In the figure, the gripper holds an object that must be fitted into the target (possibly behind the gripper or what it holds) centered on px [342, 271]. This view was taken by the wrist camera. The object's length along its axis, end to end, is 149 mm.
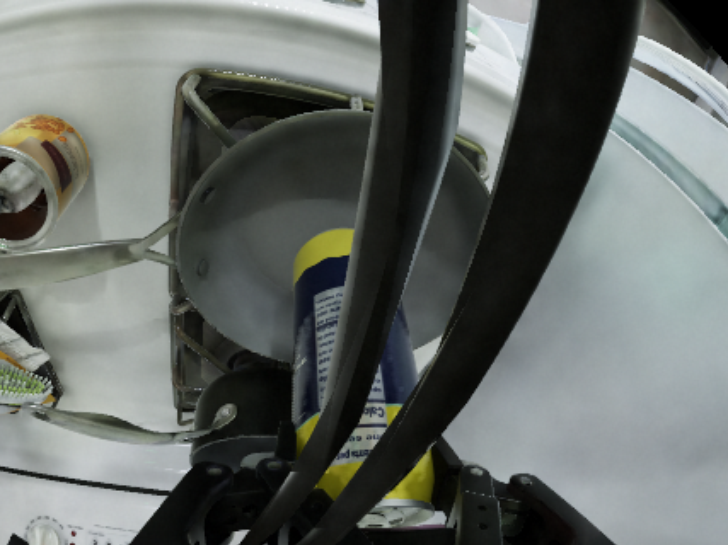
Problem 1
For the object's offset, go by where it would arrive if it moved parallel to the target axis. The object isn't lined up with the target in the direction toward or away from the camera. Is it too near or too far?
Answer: Too near
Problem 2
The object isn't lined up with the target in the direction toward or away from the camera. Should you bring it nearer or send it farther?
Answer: Farther
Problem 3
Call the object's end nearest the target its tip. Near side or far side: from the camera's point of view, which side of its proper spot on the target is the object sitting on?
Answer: Near side
